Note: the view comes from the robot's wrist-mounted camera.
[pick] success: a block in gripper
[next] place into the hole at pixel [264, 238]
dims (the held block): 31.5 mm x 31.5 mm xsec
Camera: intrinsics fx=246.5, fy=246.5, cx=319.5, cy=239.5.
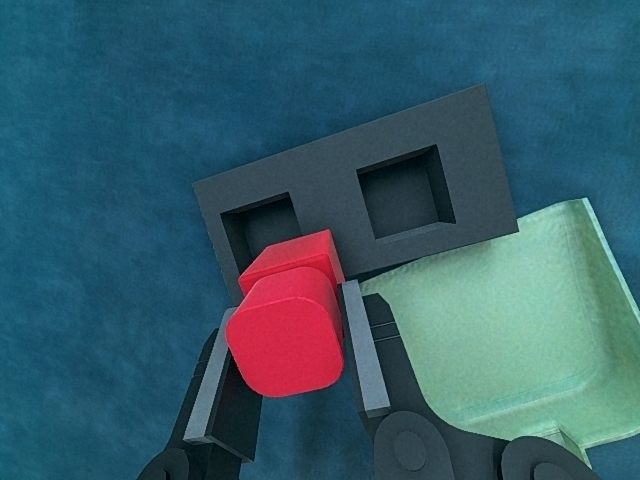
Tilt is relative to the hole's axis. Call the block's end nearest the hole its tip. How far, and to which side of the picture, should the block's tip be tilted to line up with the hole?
2.9° to the right
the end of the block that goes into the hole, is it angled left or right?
left
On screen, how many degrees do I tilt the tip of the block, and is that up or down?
8.0°, down
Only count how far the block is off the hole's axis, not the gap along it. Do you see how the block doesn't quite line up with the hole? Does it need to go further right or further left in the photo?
It needs to go further left.
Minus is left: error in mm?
22.0 mm
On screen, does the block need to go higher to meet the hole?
Yes
